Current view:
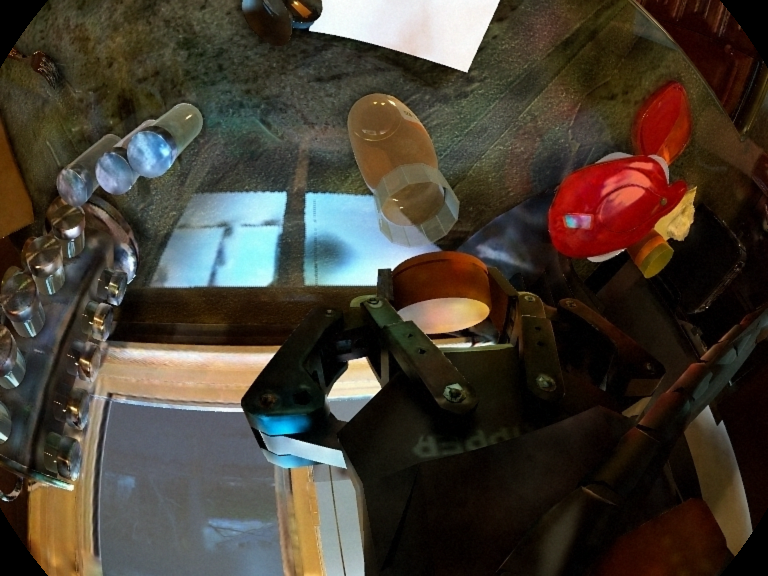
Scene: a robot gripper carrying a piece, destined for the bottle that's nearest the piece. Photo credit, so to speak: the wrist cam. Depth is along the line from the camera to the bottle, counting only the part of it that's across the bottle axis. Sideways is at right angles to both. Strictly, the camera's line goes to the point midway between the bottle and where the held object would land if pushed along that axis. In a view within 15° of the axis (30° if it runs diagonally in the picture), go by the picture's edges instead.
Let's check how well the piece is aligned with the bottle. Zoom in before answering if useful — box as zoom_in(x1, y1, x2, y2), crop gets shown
zoom_in(340, 140, 590, 390)
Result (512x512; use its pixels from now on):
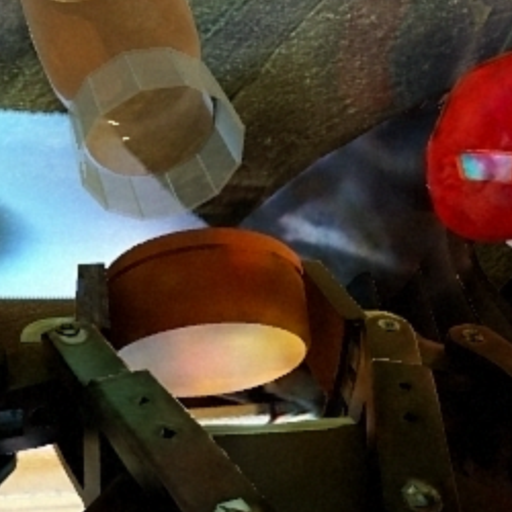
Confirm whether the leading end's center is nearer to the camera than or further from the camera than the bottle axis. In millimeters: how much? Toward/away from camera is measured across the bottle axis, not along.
further, 20.0 mm
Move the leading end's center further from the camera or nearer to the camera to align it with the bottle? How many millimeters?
nearer, 20.0 mm
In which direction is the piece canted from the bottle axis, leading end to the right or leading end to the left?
right
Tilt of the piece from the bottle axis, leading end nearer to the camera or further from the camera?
nearer
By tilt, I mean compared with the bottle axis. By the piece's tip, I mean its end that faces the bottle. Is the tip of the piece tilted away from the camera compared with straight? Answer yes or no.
no
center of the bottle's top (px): (163, 156)
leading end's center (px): (200, 281)
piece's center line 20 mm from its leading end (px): (207, 351)
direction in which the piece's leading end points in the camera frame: [-0.01, -0.88, 0.47]
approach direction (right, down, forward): [-0.17, -0.75, 0.64]
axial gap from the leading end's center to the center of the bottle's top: 29.9 mm
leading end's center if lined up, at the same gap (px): (195, 228)
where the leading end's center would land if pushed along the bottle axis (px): (172, 208)
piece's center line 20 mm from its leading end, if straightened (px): (223, 341)
